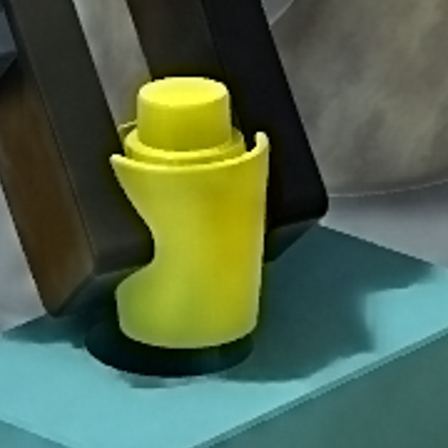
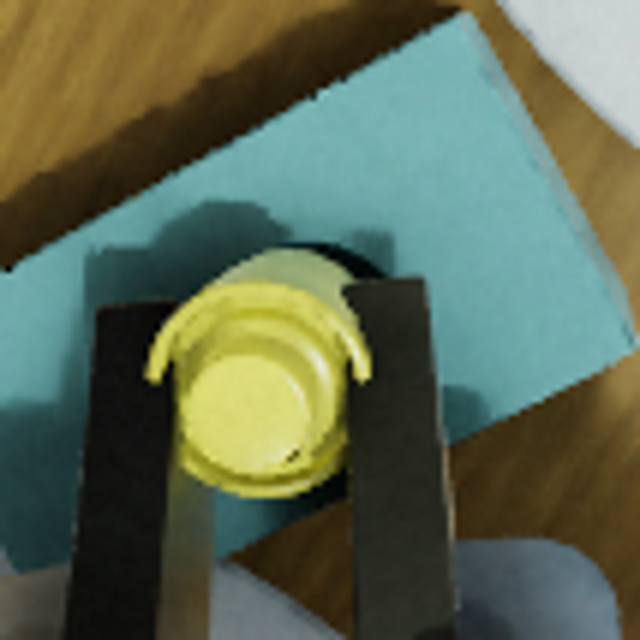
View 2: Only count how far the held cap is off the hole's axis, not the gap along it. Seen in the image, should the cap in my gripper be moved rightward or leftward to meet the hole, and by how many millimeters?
Rightward, 1.6 mm
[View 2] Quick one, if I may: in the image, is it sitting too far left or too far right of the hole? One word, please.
left
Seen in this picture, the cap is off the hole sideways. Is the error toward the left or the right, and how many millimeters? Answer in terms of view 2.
Toward the left, 1.6 mm
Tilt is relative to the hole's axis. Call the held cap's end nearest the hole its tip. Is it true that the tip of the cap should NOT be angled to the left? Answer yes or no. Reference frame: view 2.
yes
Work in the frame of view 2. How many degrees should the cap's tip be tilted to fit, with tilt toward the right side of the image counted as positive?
2.3°
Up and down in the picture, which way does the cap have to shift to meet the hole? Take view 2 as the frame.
Down
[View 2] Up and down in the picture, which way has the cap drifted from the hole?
Up
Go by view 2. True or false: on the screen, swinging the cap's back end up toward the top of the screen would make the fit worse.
False
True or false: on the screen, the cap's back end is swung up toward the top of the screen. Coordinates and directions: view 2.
False
